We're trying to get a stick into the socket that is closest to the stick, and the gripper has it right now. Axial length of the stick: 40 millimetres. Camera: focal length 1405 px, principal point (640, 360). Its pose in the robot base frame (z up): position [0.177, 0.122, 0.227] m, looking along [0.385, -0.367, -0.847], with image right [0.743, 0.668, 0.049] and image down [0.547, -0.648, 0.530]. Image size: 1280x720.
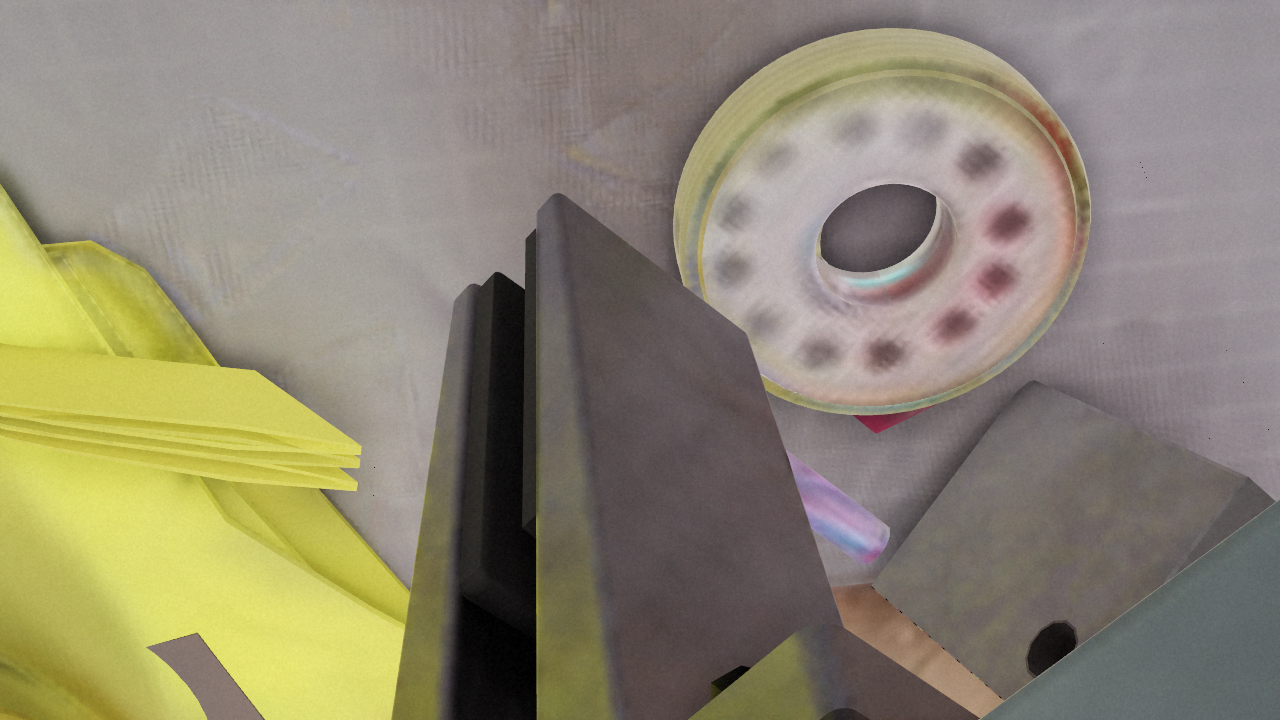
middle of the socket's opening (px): (1051, 650)
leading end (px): (873, 544)
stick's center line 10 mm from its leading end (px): (817, 503)
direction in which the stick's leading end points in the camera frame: [0.75, 0.55, 0.37]
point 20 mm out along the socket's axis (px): (956, 579)
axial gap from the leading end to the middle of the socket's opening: 37 mm
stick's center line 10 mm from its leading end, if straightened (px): (818, 504)
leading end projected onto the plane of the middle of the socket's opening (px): (1057, 679)
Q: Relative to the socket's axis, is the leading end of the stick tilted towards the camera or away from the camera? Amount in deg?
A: towards, 1°
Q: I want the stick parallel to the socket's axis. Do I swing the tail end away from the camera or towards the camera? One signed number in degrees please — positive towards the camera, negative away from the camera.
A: 1
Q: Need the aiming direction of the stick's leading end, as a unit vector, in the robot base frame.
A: [1.00, 0.00, 0.01]
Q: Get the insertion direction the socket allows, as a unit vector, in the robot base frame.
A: [1.00, 0.00, 0.00]
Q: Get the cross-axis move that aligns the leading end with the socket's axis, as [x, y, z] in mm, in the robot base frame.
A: [0.0, 0.8, -4.9]
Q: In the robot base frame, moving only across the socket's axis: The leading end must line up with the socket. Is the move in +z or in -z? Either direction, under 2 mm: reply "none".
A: -z
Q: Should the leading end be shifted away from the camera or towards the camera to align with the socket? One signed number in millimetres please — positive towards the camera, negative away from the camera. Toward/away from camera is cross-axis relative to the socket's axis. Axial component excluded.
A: -4
